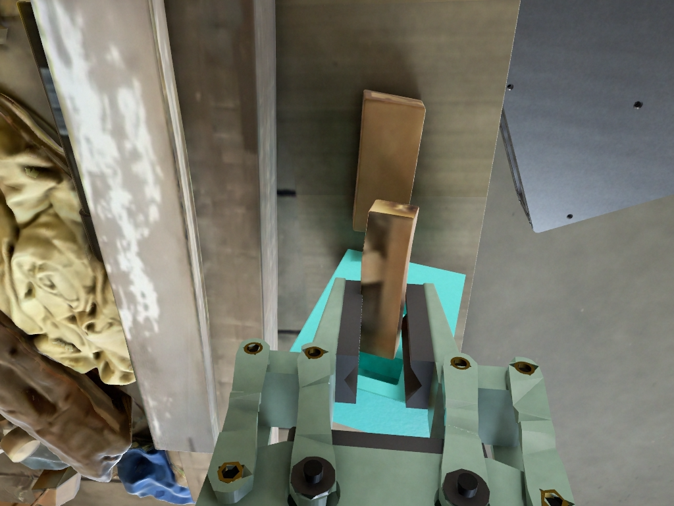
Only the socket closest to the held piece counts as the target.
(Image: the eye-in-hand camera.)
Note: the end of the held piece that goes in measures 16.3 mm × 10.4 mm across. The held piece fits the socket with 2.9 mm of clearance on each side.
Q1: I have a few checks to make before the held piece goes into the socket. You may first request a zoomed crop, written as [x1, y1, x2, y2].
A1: [250, 230, 460, 440]
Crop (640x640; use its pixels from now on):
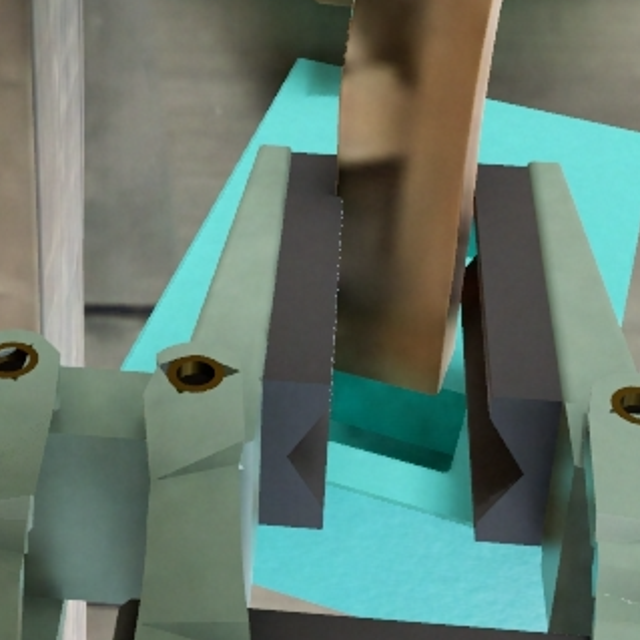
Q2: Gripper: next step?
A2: Roll the held piece 2 degrees anticlockwise, as seen from its back end. Move the held piece 3 mm toward the viewer. Then guide it straight in.
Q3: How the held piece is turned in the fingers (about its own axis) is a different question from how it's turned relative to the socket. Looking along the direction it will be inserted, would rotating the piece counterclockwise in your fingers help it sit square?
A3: Yes
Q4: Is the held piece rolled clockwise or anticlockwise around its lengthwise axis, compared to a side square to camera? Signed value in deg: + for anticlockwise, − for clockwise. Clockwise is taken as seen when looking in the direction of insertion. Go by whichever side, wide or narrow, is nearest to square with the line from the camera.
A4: -13
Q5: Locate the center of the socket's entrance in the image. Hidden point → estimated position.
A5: [387, 413]
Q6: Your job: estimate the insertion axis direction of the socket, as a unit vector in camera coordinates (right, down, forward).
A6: [-0.04, 0.82, 0.57]
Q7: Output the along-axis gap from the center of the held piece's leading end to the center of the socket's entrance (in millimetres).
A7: 8 mm
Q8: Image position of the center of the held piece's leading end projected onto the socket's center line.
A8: [392, 375]
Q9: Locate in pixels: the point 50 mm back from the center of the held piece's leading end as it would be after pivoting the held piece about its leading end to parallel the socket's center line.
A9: [427, 83]
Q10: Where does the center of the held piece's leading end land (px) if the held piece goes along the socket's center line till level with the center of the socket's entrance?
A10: [388, 399]
